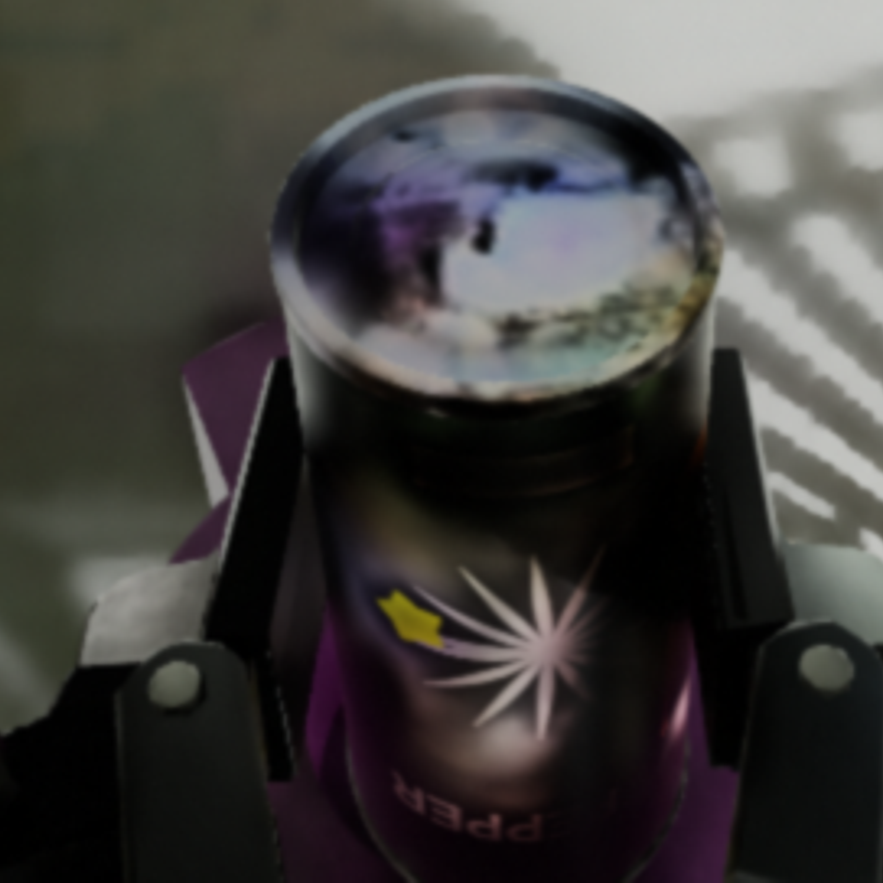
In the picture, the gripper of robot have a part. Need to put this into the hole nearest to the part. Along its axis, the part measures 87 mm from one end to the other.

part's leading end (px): (517, 734)
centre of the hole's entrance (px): (471, 700)
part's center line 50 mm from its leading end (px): (505, 478)
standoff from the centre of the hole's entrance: 5.3 mm
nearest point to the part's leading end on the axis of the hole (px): (470, 679)
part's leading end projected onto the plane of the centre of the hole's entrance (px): (517, 754)
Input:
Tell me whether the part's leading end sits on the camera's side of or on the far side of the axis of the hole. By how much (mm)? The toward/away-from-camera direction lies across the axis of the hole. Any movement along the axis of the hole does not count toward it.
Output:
camera's side, 7.2 mm
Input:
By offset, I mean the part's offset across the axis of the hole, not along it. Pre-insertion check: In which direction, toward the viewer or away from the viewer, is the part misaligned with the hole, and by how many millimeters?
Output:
Toward the viewer, 7.2 mm
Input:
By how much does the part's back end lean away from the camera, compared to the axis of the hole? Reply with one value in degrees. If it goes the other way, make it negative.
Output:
4
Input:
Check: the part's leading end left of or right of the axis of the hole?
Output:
right
